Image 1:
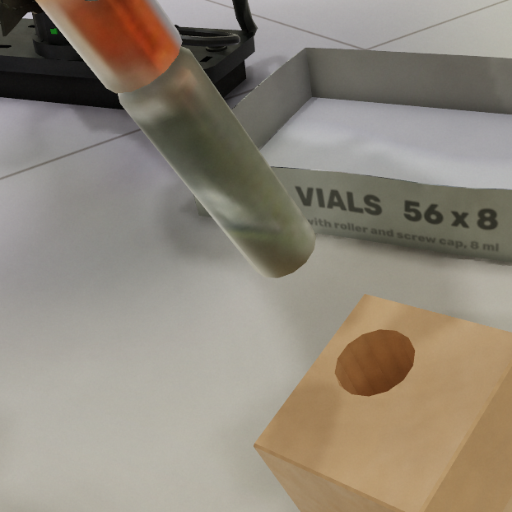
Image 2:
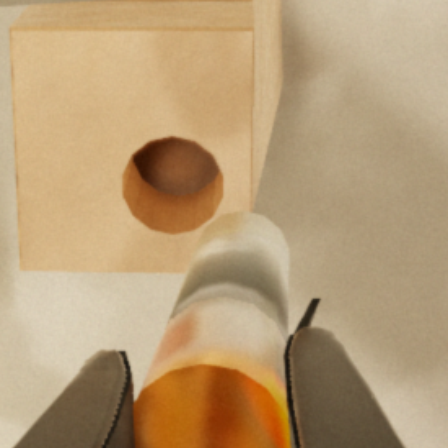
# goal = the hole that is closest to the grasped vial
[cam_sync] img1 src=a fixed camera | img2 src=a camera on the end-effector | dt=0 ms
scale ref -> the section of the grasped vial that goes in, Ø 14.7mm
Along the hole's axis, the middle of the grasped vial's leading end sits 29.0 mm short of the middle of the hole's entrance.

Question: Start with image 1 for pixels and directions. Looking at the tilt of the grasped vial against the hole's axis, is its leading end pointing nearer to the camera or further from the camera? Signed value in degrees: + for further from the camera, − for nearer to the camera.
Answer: 7
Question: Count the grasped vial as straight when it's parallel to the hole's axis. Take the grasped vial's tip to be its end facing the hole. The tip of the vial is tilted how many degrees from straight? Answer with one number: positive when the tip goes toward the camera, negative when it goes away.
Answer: -7°
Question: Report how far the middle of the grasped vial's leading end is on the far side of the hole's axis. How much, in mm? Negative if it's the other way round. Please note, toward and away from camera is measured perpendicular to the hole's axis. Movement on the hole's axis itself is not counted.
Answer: 11
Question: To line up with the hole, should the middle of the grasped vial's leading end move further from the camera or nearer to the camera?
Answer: nearer
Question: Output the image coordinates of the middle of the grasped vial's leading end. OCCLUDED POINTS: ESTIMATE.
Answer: [285, 251]
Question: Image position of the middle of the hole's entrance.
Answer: [374, 361]
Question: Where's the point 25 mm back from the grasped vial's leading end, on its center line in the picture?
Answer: [227, 173]
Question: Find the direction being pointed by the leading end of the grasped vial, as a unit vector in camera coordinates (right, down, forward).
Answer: [0.44, 0.59, 0.68]
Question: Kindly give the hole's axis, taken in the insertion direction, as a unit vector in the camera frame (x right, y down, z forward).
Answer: [0.39, 0.71, 0.59]
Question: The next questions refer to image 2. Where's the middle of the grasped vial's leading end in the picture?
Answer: [242, 256]
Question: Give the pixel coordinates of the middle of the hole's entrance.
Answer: [172, 186]
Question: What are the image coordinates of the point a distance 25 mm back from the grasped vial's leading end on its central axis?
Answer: [234, 297]
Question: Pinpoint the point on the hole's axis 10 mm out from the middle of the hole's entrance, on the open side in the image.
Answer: [169, 204]
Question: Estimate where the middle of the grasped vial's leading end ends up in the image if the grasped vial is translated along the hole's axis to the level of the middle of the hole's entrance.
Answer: [241, 197]
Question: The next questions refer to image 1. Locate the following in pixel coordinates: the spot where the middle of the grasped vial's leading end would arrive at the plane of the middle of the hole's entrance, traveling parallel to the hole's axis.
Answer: [335, 341]
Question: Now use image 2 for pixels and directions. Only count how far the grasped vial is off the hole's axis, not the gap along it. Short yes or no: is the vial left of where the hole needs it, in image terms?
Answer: No
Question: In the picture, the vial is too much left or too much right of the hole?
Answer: Too much right
